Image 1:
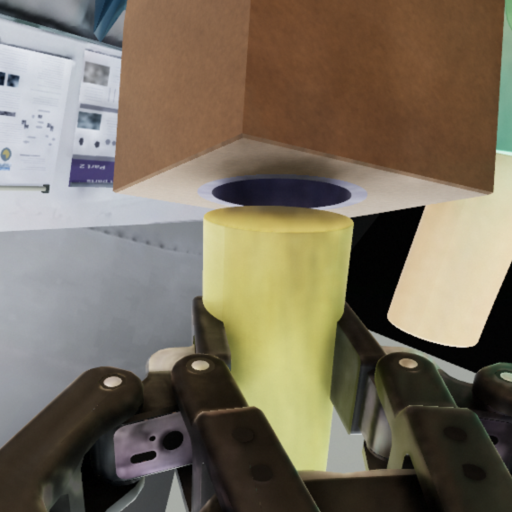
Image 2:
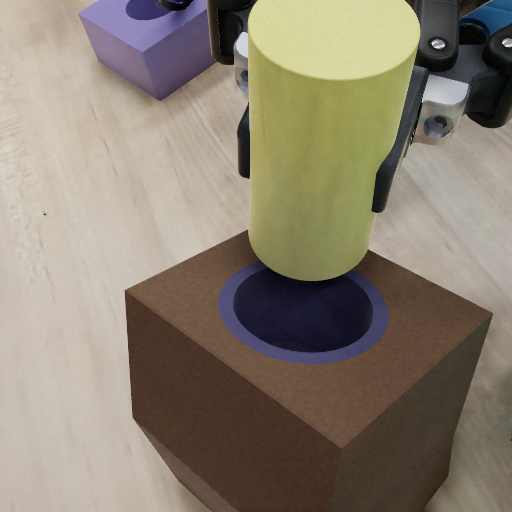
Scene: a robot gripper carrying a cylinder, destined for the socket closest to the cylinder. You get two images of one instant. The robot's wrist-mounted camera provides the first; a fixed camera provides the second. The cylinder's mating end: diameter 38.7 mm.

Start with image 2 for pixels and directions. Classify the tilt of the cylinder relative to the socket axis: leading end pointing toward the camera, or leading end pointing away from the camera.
Away
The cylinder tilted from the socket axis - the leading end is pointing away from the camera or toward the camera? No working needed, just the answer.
Away
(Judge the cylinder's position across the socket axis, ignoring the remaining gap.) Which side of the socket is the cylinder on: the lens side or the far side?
the far side
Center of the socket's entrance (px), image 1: [280, 195]
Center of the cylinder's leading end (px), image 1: [276, 217]
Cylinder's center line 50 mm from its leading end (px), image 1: [264, 390]
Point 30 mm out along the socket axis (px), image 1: [273, 295]
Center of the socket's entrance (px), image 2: [303, 304]
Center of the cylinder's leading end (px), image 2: [309, 230]
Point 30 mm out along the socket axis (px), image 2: [314, 215]
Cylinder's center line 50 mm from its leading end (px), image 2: [323, 107]
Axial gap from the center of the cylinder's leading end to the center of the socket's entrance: 11 mm
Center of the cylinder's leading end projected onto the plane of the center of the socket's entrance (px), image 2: [306, 259]
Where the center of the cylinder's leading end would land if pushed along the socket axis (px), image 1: [279, 175]
